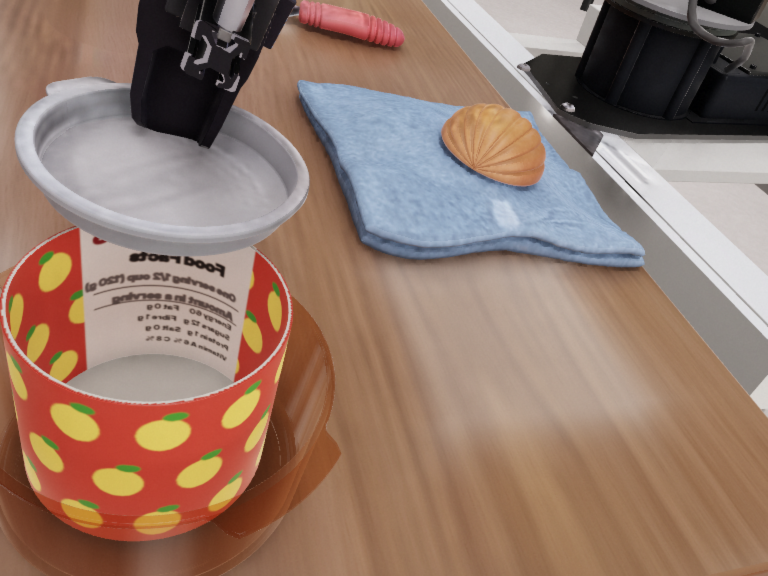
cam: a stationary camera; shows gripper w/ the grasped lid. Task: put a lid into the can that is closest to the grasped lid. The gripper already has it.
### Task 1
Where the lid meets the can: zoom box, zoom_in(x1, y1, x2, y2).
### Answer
zoom_in(0, 30, 460, 490)
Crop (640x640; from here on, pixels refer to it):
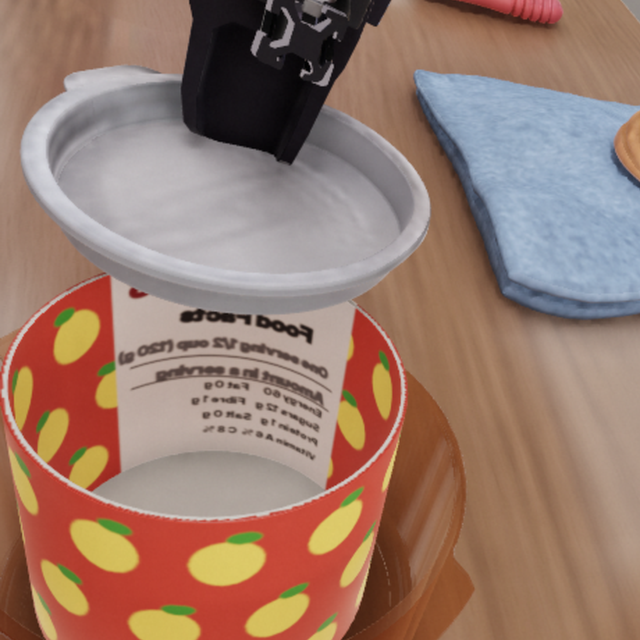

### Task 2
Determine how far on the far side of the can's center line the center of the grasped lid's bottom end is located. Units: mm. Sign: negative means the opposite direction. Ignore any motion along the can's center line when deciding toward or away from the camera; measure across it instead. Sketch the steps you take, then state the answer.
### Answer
Lower end at x=238, y=211, can at x=218, y=370
Gap along the axis ≈ 10.9 mm
Pushed straight in, it lands at x=236, y=260
Its miss has a component of 109.8 px away from the camera
Scale that way ≈ 3.66 px/mm
Offset = 109.8 / 3.66 = 30.0 mm
So: 30.0

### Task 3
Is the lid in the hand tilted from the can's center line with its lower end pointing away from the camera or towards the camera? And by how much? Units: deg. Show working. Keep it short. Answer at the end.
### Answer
Lower end at x=238, y=211
10 mm back along its center line: x=245, y=163
If it were straight, that would be at x=241, y=163
The difference has a component of 0.2 px away from the camera
At about 3.02 px/mm, that's 0.2 / 3.02 = 0.1 mm
Its top leans asin(0.1 / 10) = 1° that way, so its lower end points towards the camera
So: 1° towards

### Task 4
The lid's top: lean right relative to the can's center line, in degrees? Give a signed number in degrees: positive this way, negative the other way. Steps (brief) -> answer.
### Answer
Lower end at x=238, y=211
10 mm back along its center line: x=245, y=163
If it were straight, that would be at x=241, y=163
The difference has a component of 3.4 px right
At about 6.13 px/mm, that's 3.4 / 6.13 = 0.6 mm
Its top leans asin(0.6 / 10) = 3° that way, so its lower end points left
So: 3

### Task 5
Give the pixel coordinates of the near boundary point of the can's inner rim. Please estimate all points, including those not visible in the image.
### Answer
x=210, y=517

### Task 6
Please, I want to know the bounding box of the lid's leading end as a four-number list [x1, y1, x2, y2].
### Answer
[52, 127, 401, 316]

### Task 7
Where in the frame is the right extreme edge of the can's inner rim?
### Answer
x=402, y=377

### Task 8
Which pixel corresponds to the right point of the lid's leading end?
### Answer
x=401, y=234

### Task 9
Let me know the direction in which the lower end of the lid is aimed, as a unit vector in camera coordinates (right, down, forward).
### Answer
[-0.30, 0.74, 0.60]

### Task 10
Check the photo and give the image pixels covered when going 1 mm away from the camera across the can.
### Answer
4.2

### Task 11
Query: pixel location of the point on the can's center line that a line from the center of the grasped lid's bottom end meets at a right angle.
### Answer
x=221, y=318

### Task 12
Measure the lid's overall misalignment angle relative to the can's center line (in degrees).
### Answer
3

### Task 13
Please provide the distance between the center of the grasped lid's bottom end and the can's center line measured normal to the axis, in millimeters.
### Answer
30.1
